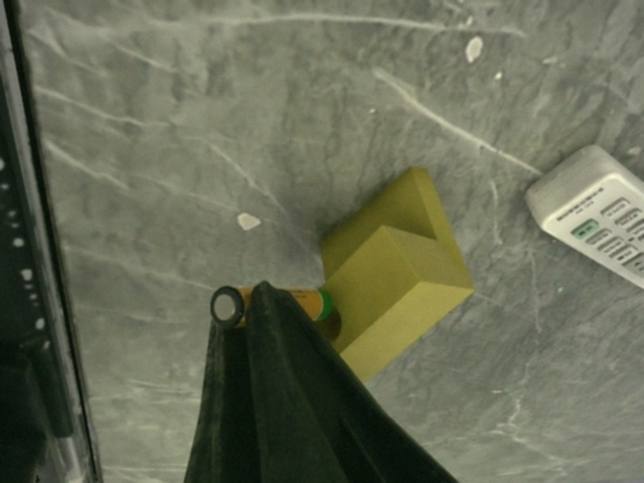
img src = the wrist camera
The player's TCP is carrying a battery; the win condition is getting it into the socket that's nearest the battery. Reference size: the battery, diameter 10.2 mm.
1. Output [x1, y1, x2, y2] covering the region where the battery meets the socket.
[230, 250, 360, 380]
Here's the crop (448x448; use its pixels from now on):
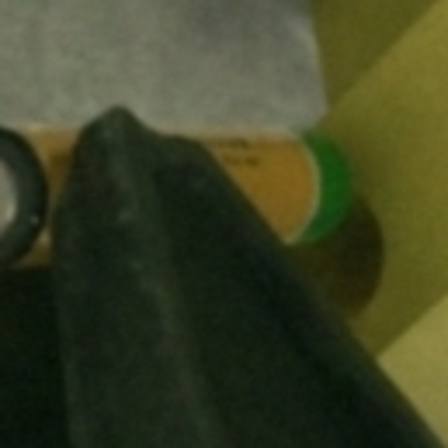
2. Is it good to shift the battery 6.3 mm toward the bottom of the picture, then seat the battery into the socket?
Not yet. Swing the battery's tail end 4° toward the top of the picture and 9° further from the camera, pivoting on its leading end. Then make that move, and slide it straight in.
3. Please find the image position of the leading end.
(311, 184)
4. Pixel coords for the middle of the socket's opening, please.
(325, 254)
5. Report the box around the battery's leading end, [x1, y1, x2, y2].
[263, 128, 360, 240]
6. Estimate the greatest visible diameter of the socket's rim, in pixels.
148 px
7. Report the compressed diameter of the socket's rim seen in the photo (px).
114 px
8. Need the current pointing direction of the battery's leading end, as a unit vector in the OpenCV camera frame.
[0.52, 0.08, 0.85]
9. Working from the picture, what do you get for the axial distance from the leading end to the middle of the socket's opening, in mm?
2.4 mm
